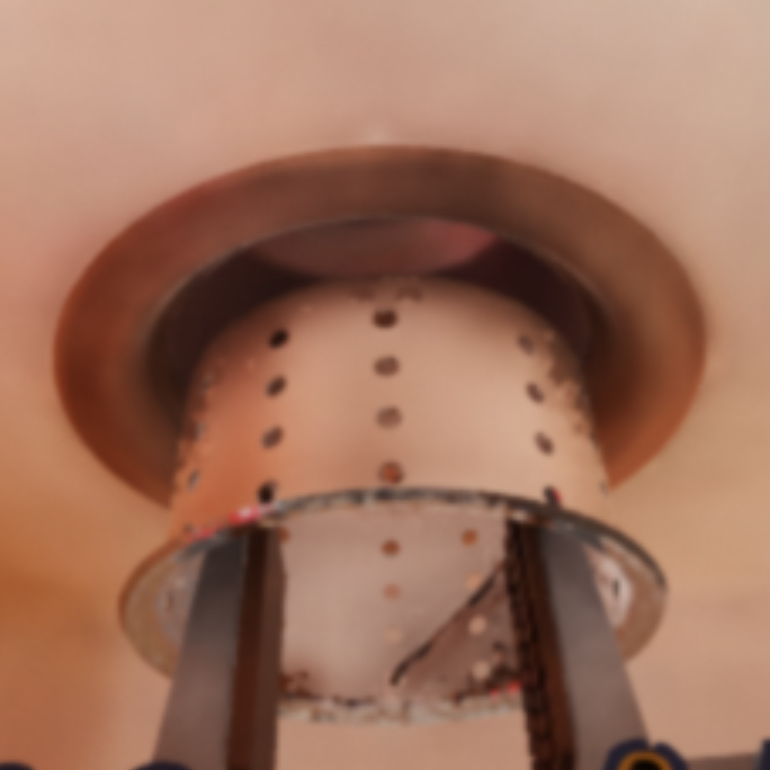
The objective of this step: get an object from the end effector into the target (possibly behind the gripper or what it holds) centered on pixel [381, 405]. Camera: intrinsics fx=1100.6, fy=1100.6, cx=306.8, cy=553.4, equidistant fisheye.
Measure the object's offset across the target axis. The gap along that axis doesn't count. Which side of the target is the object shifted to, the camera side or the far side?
The camera side, 10 mm.
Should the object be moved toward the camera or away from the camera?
away from the camera
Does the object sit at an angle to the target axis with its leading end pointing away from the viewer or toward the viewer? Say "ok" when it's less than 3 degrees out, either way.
ok
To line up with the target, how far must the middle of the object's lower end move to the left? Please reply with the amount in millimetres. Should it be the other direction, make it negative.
1
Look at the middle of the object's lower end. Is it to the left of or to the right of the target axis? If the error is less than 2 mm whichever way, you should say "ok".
ok
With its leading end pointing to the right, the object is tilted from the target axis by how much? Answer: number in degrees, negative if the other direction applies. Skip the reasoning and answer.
0
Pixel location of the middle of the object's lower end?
x=386, y=398
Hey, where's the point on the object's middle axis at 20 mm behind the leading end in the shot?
x=390, y=503
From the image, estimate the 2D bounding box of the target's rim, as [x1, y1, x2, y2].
[118, 221, 642, 534]
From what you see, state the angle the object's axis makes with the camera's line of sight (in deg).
54
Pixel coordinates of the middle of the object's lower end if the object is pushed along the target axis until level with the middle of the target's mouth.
x=385, y=371
